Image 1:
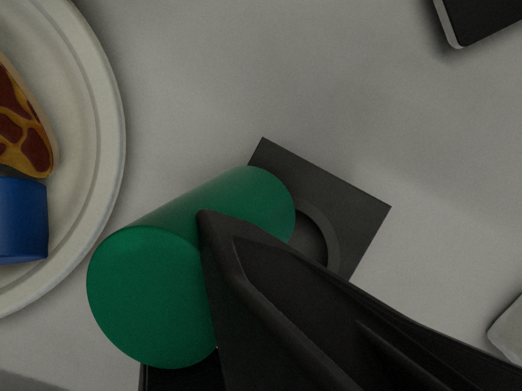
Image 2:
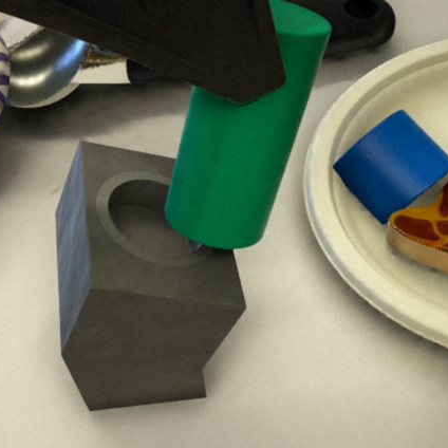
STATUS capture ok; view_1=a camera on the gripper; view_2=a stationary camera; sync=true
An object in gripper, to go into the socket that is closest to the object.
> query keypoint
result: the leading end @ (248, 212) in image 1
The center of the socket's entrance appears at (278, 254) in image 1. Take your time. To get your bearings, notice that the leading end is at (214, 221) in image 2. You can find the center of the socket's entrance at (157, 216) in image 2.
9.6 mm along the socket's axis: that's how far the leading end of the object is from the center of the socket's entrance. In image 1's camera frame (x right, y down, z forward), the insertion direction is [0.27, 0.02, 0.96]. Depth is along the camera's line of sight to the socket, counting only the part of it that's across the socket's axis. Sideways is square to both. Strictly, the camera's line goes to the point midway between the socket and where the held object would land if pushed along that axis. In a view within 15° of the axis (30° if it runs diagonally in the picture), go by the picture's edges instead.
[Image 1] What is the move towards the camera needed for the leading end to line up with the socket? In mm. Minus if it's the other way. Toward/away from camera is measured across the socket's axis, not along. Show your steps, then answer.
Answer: Image 1: leading end at (248, 212), socket at (278, 254)
Image 2: leading end at (214, 221), socket at (157, 216)
Let g be the gap along the axis, d the offset away from image 1's camera, and s the offset downward in image 1
s ≈ -14.7 mm
In image 1 it looks 3.6 mm out along the axis: 0.25 g + 0.95 d + 0.19 s = 3.6
In image 2 it looks 5.9 mm out along the axis: 0.76 g + 0.6 d + 0.26 s = 5.9
Solving: g = 9.4 mm, d = 4.2 mm
Answer: 4.2
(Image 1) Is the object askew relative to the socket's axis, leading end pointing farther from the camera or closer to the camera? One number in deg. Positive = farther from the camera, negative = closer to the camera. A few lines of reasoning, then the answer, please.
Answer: Leading end at (248, 212)
50 mm back along its center line: (174, 281)
If it were straight, that would be at (175, 215)
The difference has a component of 17.8 px farther from the camera
At about 4.5 px/mm, that's 17.8 / 4.5 = 4.0 mm
Its tail end leans asin(4.0 / 50) = 5° that way, so its leading end points closer to the camera
Answer: -5
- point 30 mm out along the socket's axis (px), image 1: (251, 266)
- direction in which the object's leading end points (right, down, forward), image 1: [0.28, -0.25, 0.93]
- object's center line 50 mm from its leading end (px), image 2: (261, 49)
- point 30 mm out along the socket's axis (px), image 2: (195, 140)
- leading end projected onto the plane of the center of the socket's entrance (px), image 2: (201, 243)
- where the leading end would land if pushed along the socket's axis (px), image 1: (257, 212)
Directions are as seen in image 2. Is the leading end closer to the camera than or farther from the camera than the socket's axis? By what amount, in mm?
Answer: closer, 1.4 mm
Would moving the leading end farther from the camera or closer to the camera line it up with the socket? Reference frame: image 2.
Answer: farther
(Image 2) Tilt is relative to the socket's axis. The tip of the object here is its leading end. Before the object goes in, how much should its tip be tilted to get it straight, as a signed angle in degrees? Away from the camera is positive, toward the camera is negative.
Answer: +10°
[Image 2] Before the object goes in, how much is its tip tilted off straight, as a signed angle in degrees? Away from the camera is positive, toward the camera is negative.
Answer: -10°
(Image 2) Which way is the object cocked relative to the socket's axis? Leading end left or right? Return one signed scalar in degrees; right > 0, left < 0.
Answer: 12
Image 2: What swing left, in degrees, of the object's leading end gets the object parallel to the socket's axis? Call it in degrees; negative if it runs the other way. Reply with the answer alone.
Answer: 12
